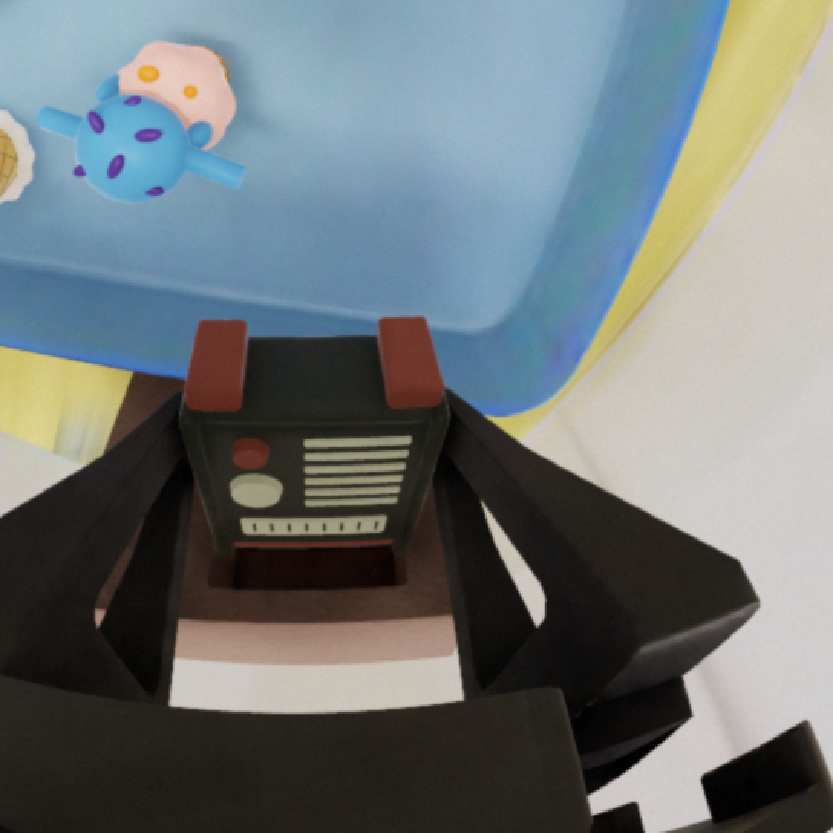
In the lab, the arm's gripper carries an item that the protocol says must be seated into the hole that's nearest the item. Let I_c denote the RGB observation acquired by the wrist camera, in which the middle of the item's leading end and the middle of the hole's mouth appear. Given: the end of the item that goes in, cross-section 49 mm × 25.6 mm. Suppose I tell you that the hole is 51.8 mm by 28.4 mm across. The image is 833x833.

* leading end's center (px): x=312, y=518
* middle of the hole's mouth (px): x=307, y=543
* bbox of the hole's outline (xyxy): [206, 497, 407, 587]
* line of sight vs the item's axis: 28°
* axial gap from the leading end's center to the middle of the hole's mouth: 4 mm
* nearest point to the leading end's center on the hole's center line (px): x=306, y=536
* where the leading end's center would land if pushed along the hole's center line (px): x=313, y=526
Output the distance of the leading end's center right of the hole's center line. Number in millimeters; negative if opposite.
2
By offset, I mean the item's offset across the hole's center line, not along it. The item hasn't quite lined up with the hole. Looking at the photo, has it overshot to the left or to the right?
It has overshot to the right.
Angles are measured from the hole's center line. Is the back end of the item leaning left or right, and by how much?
Right, 3°
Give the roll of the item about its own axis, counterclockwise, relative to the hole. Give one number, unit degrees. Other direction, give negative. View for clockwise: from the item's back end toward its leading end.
1
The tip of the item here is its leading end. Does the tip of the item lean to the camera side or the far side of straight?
It leans to the far side, by 4°.
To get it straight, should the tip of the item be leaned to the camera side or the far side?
Lean it 4° to the camera side.
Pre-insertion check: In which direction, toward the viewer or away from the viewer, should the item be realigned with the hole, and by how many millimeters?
Toward the viewer, 5 mm
